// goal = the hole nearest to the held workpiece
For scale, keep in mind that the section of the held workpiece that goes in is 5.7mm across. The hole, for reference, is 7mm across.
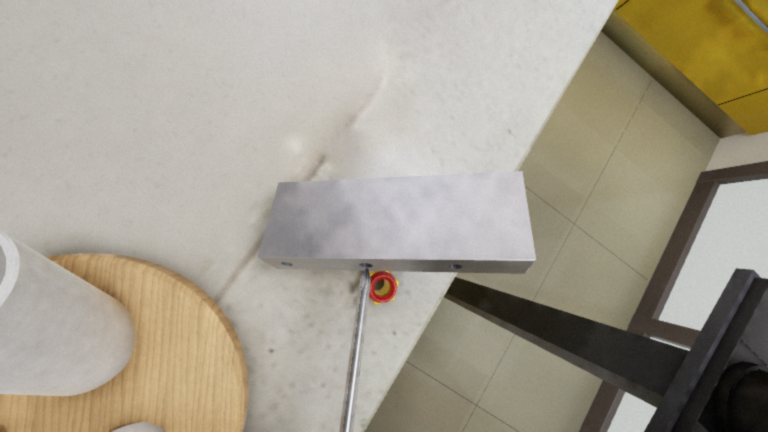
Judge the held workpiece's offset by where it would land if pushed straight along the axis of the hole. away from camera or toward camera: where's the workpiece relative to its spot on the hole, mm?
away from camera, 3.8 mm
